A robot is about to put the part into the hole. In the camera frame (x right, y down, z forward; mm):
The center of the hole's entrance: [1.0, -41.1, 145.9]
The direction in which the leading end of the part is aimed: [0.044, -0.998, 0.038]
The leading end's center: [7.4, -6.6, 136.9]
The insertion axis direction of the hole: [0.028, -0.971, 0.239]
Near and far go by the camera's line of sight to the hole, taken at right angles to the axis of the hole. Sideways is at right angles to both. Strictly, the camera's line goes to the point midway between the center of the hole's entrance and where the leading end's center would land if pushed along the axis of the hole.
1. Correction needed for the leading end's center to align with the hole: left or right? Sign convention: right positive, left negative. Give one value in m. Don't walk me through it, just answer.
-0.0073
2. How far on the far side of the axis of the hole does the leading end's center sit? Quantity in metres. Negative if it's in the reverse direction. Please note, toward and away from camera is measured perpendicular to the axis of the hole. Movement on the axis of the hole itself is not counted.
-0.0003
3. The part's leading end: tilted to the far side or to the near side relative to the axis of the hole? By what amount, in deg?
near side, 12°
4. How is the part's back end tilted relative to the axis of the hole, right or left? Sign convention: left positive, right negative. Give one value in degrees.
1
